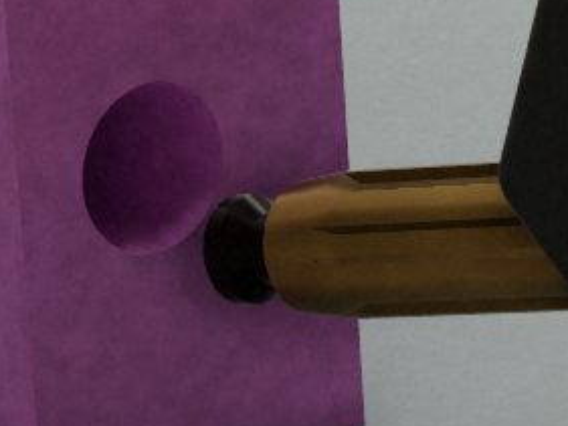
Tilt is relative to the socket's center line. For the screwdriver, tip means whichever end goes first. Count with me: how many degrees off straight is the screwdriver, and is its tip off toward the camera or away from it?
5 degrees, toward the camera.
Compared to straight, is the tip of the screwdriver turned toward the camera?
Yes
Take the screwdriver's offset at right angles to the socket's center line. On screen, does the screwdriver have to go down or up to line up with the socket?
Up
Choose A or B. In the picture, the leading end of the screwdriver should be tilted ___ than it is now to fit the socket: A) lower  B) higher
B
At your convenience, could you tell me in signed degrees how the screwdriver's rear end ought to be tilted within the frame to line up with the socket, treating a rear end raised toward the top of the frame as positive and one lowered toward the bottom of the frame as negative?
-14°
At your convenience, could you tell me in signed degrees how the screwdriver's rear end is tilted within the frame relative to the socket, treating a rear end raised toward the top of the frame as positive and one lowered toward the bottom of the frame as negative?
+14°
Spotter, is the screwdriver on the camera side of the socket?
No
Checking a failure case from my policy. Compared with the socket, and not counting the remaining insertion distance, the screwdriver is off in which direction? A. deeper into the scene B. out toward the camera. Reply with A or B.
A
